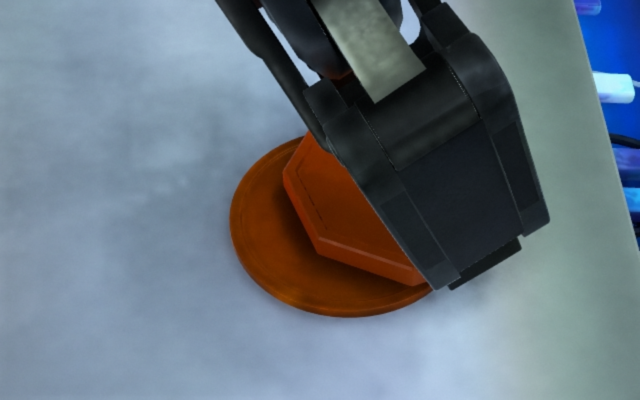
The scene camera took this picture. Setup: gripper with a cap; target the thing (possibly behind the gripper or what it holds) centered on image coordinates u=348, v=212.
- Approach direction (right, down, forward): [0.01, 0.65, 0.76]
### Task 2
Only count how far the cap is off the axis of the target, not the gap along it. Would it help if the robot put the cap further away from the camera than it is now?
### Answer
No
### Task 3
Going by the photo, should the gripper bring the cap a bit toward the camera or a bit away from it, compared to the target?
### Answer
A bit toward the camera, 8 mm.
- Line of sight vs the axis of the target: 40°
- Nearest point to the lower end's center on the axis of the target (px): [348, 205]
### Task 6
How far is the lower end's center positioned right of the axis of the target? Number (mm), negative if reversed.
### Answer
15
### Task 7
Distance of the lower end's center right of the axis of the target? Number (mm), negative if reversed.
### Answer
15
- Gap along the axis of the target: 3 mm
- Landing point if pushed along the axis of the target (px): [403, 195]
